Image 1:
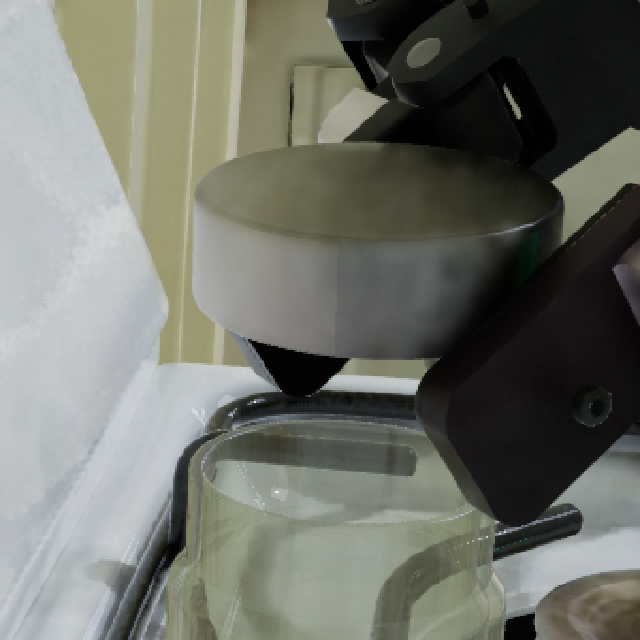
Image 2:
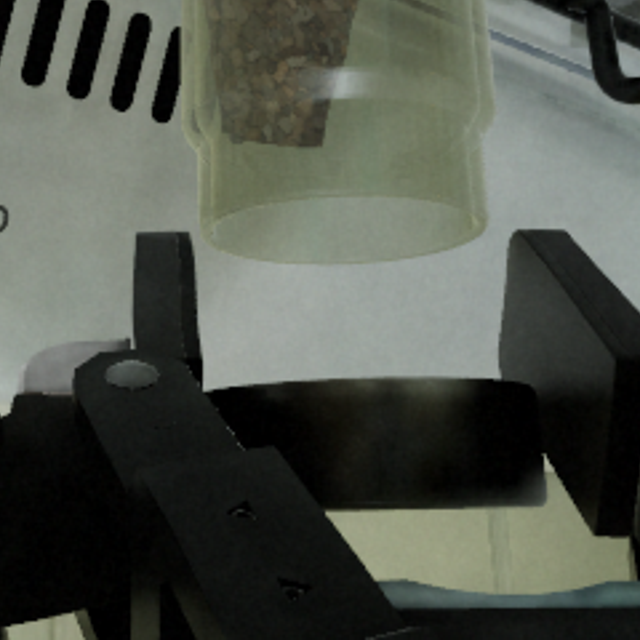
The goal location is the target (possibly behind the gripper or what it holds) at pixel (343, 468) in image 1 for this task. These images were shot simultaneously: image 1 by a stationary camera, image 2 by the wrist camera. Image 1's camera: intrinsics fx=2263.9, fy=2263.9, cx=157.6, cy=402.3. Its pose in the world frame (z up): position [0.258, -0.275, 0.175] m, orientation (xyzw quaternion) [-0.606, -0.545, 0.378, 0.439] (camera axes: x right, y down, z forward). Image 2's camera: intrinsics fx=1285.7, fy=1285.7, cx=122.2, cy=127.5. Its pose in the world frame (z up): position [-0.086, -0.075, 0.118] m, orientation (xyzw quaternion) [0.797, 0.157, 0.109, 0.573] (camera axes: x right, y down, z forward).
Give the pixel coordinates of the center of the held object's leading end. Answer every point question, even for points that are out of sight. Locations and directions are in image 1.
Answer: [373, 299]
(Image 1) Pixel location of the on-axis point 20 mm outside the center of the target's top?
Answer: [351, 313]
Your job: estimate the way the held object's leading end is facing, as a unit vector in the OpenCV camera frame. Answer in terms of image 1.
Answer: [0.00, 0.93, 0.36]
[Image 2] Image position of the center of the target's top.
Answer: [342, 234]
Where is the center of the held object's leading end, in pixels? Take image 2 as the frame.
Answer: [354, 393]
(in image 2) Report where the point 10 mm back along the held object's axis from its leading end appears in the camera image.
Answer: [360, 476]
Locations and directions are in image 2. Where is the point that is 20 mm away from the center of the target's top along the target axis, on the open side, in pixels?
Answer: [349, 386]
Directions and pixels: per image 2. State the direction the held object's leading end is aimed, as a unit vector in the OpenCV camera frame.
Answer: [-0.02, -0.96, 0.29]
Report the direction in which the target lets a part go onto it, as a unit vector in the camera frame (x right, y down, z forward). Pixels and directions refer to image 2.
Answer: [0.01, -0.95, 0.32]
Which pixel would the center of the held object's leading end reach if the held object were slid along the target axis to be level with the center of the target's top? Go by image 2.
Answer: [346, 228]
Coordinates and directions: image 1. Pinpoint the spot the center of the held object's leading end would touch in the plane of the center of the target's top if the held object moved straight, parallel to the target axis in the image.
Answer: [364, 464]
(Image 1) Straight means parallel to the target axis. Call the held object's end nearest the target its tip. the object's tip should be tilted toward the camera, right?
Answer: yes
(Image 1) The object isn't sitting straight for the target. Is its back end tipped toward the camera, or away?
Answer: Toward
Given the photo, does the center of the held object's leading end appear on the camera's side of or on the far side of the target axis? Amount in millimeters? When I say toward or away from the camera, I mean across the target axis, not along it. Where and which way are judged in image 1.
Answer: far side, 2 mm
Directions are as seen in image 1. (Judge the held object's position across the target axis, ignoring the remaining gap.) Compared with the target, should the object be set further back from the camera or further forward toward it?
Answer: Further forward
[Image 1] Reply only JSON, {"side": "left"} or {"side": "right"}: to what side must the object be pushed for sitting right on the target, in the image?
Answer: {"side": "left"}
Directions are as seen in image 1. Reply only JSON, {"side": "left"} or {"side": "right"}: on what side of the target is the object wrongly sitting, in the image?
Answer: {"side": "right"}
